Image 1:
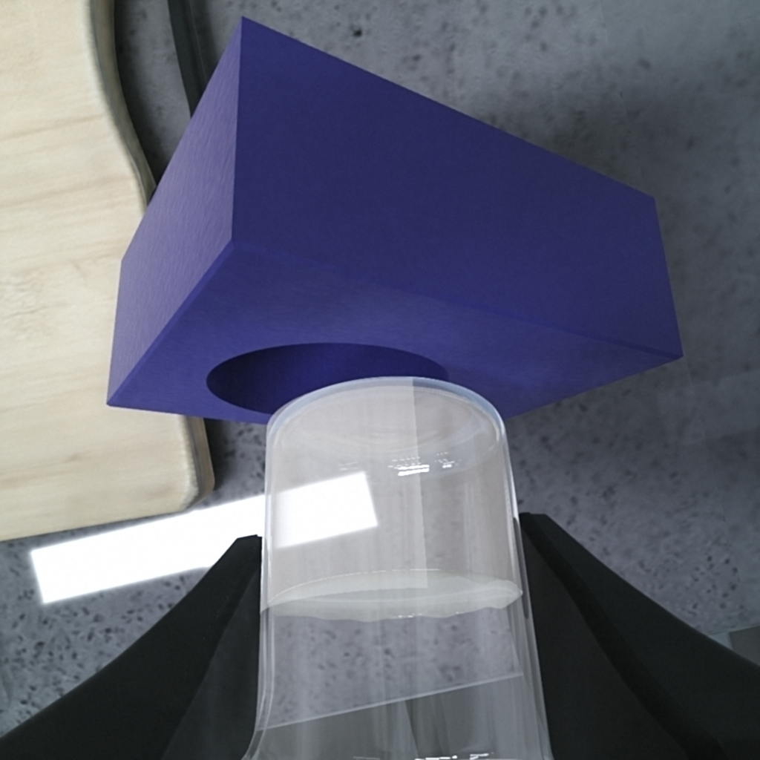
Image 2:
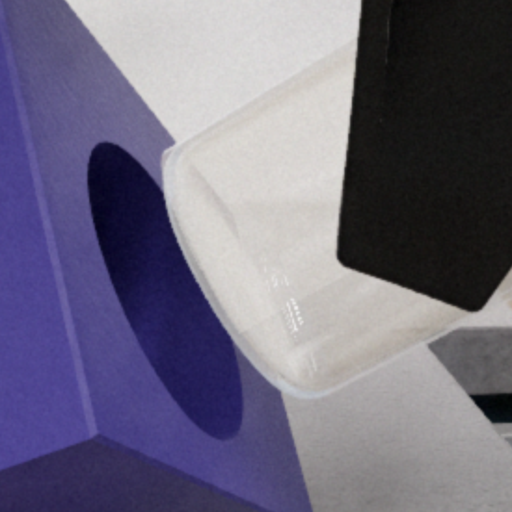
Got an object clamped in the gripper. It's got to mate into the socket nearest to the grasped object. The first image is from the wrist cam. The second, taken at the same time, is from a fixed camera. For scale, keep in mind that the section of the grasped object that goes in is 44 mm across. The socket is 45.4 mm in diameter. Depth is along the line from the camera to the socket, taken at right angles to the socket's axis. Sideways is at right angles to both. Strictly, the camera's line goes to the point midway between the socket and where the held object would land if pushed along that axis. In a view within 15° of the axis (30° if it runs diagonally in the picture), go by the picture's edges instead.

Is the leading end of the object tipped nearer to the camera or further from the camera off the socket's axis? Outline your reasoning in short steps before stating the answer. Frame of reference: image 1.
If it were straight, the object would be seen about 75° from end-on
It's seen about 67° from end-on
Its rear end leans 75 - 67 = 8° nearer to the camera, so its leading end points further from the camera
=> Further
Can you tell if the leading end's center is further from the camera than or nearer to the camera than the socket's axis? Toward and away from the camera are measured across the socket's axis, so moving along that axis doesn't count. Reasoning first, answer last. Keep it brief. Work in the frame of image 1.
Image 1: leading end at (385, 418), socket at (329, 387)
Image 2: leading end at (231, 290), socket at (176, 297)
Let g be the gap along the axis, d the offset away from image 1's camera, and s the offset to the right in image 1
s ≈ 10.4 mm
In image 1 it looks 6.0 mm out along the axis: 0.95 g + 0.31 d - 0.01 s = 6.0
In image 2 it looks 1.8 mm across the axis (down is positive): 1.0 d = 1.8
Solving: g = 5.8 mm, d = 1.8 mm
=> Further
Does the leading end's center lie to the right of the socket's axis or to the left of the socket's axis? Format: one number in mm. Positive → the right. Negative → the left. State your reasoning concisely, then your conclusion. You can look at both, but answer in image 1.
Leading end at (385, 418), socket at (329, 387)
Gap along the axis ≈ 5.9 mm
Pushed straight in, it lands at (384, 389)
Its miss has a component of 54.6 px to the right
Scale that way ≈ 5.25 px/mm
Offset = 54.6 / 5.25 = 10.4 mm
=> 10.4
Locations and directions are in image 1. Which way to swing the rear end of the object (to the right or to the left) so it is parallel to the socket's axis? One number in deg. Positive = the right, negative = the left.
-1
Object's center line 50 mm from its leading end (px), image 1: (401, 714)
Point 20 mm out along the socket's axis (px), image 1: (330, 493)
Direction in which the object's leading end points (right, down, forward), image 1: [-0.04, -0.89, 0.45]
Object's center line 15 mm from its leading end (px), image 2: (312, 245)
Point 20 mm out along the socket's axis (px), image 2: (299, 252)
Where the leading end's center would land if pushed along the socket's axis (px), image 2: (198, 302)
